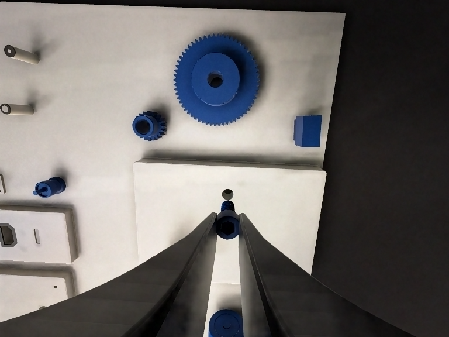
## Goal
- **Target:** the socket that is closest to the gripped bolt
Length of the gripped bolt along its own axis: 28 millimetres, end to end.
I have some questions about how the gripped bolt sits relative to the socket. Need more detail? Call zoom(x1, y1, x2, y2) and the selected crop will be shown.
zoom(170, 140, 270, 240)
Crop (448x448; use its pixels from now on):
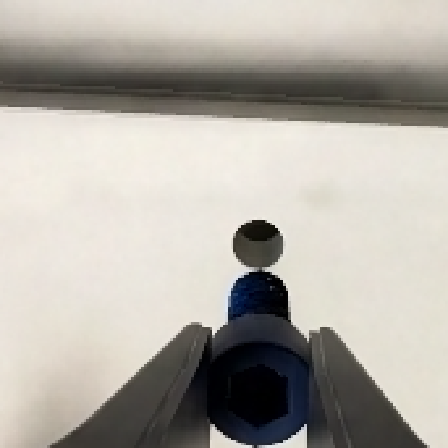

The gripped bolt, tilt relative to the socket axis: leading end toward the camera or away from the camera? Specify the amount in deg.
0.6° away

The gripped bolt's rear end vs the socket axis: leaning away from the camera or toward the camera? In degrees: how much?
0.6° toward

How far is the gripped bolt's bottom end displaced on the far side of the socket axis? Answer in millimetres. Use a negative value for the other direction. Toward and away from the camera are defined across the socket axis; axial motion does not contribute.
-4

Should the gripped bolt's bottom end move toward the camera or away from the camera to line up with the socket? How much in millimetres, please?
4 mm away

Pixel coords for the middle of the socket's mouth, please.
(258, 244)

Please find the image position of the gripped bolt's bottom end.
(258, 297)

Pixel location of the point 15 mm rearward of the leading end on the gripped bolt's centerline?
(258, 343)

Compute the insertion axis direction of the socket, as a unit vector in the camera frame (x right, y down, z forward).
[0.03, -0.22, 0.98]

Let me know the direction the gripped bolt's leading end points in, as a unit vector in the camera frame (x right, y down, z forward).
[0.02, -0.21, 0.98]

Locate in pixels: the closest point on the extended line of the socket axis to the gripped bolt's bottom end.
(255, 326)

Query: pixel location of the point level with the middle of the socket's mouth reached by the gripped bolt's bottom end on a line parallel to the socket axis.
(261, 220)

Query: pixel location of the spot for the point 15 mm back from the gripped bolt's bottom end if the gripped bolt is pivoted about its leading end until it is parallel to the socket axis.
(257, 344)

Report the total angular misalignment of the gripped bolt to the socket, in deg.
0.9
